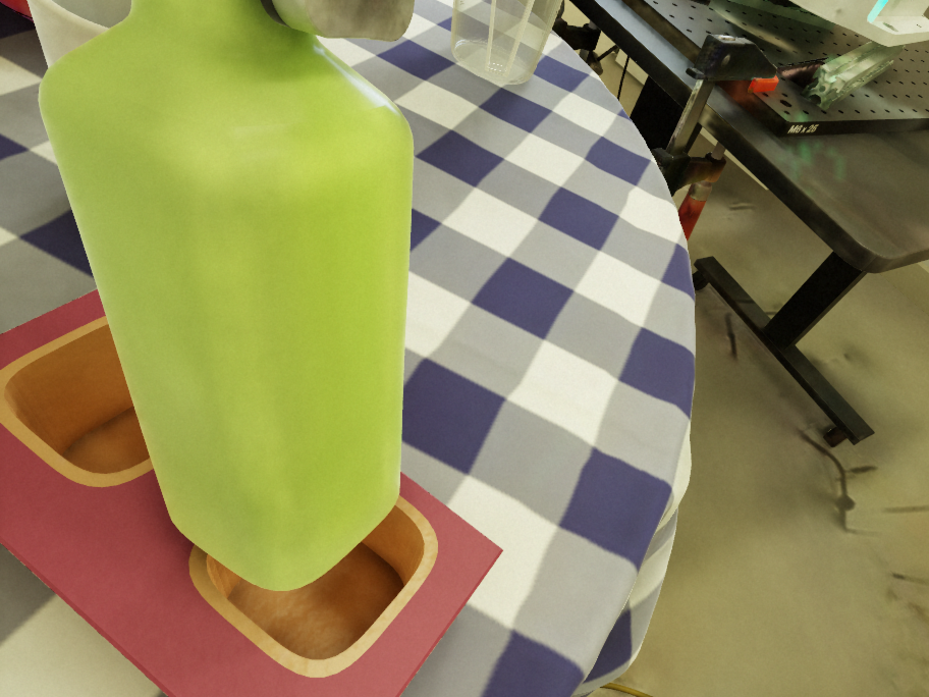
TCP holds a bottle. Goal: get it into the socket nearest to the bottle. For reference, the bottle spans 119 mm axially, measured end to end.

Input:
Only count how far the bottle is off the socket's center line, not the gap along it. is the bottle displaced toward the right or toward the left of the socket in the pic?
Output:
toward the left
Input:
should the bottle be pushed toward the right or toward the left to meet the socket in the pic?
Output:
toward the right
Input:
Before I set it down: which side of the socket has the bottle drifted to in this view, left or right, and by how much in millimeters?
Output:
Left, 6 millimeters
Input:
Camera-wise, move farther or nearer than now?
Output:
Nearer
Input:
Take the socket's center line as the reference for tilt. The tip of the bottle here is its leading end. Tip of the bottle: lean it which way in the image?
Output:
Left
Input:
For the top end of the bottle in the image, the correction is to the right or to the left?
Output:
right
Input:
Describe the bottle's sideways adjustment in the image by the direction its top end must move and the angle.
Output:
Right, 3°
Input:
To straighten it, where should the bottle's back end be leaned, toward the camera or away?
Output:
It should be leaned toward the camera.
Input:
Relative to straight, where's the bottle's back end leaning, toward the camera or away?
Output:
It's leaning away from the camera.
